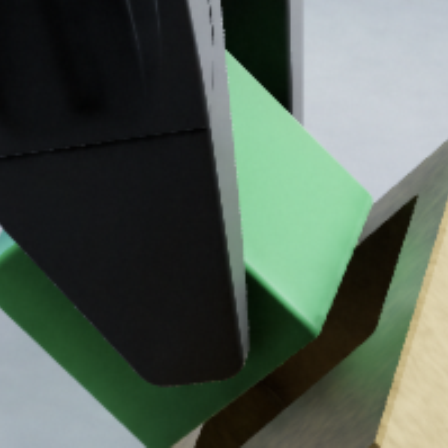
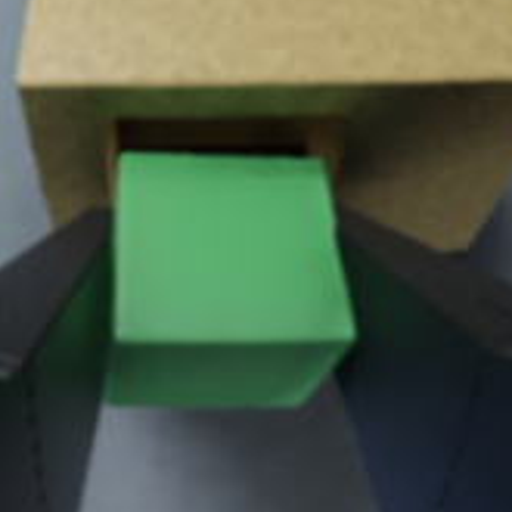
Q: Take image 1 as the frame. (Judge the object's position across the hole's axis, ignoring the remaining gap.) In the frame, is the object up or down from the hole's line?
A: It's down from the line in the frame.
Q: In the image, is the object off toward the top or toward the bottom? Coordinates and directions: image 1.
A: Bottom
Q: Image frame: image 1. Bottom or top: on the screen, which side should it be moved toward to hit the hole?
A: top
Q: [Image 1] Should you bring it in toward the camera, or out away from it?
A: In toward the camera
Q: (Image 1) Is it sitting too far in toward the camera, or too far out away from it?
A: Too far out away from it
